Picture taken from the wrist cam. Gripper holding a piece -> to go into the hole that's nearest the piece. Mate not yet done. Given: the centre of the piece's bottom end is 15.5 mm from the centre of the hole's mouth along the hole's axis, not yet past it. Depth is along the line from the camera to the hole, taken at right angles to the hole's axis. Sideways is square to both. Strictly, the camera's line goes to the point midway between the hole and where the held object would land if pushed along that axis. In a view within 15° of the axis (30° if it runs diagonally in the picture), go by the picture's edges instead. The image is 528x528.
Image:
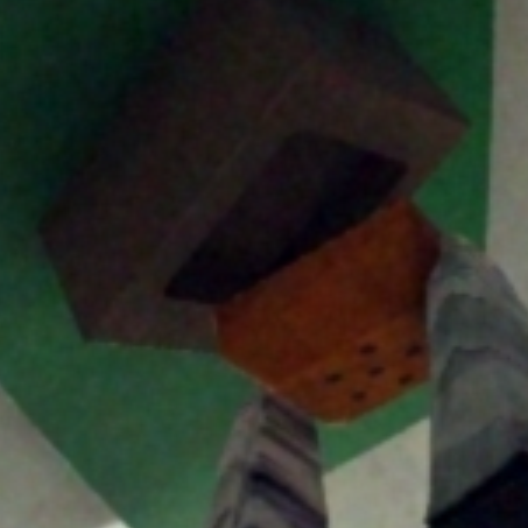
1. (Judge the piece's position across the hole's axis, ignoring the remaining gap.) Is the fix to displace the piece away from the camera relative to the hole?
No

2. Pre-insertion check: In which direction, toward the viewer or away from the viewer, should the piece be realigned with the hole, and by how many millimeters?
Toward the viewer, 7 mm

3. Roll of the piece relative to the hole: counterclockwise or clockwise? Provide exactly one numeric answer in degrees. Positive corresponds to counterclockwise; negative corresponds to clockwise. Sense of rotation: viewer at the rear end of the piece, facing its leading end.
-17

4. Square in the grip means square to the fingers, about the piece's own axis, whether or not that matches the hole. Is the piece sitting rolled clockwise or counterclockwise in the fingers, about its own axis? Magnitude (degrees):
15 degrees clockwise

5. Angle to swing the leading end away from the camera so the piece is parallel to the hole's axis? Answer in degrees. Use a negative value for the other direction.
-8

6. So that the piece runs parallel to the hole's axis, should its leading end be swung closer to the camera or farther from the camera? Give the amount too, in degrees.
8 degrees closer

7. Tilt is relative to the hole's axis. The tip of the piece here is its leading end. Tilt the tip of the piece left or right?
Left

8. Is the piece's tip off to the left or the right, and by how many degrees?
The right, 13°

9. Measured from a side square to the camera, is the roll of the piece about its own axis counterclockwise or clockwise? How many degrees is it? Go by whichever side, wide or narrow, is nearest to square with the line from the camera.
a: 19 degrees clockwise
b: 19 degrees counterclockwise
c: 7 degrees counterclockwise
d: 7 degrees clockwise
b
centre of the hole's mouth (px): (288, 230)
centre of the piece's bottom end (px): (350, 291)
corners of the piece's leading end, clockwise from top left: (208, 306), (404, 191), (480, 276), (304, 373)
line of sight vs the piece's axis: 54 degrees
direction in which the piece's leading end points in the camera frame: [-0.19, -0.61, 0.77]
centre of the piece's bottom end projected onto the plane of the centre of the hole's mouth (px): (312, 236)
